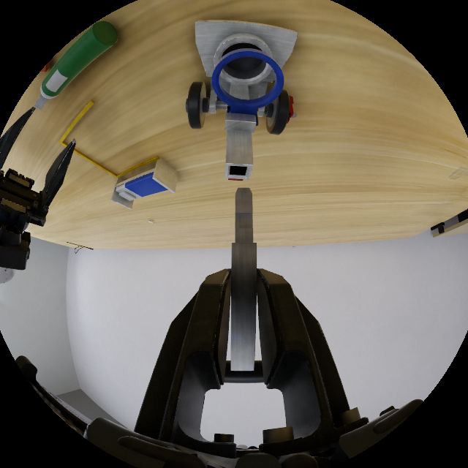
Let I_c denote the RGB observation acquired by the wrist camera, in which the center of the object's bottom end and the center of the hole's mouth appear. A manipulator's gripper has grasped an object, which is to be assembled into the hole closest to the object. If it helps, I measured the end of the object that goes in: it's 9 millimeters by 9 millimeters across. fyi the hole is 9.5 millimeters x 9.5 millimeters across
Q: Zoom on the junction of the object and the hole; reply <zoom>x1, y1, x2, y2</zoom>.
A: <zoom>200, 140, 300, 240</zoom>
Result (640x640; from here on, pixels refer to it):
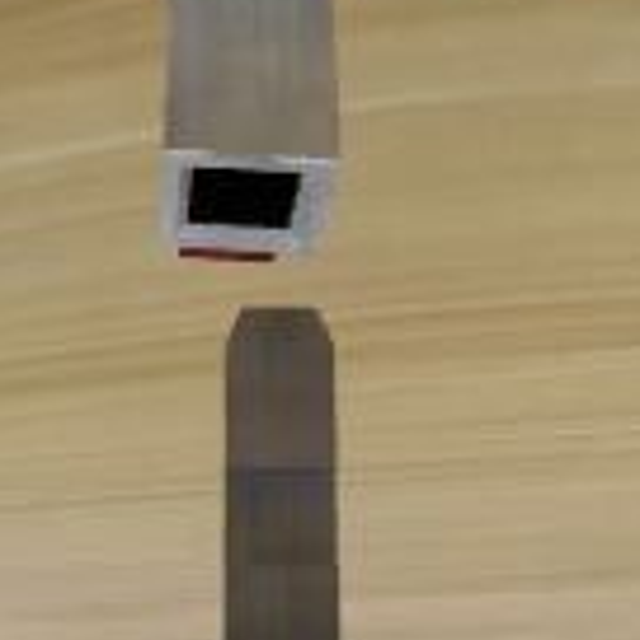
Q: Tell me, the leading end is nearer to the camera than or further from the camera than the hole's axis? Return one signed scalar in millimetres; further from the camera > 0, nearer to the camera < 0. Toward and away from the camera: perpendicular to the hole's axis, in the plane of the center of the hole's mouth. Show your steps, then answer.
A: Leading end at (277,320), hole at (243,207)
Gap along the axis ≈ 9.8 mm
Pushed straight in, it lands at (277,226)
Its miss has a component of 19.6 px further from the camera
Scale that way ≈ 6.16 px/mm
Offset = 19.6 / 6.16 = 3.2 mm
Answer: 3.2
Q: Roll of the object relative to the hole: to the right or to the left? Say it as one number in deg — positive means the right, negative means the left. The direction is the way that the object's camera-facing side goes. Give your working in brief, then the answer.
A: Across its leading end, its midline runs from (235,320) to (320,320)
Matched to the hole, that would run from (236,318) to (319,322)
So it's rolled about 7° to the left
Answer: -7
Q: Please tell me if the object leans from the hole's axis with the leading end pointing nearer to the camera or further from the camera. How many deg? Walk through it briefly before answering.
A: If it were straight, the object would be seen about 61° from end-on
It's seen about 64° from end-on
Its rear end leans 64 - 61 = 3° further from the camera, so its leading end points nearer to the camera
Answer: 3° nearer
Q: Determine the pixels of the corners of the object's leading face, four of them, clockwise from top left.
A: (235,301), (322,301), (317,337), (236,337)
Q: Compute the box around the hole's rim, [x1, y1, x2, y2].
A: [181, 169, 309, 241]
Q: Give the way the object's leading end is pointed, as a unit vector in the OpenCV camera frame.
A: [0.01, -0.98, 0.20]
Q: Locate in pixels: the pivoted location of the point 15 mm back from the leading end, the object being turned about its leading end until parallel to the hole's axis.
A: (278,481)
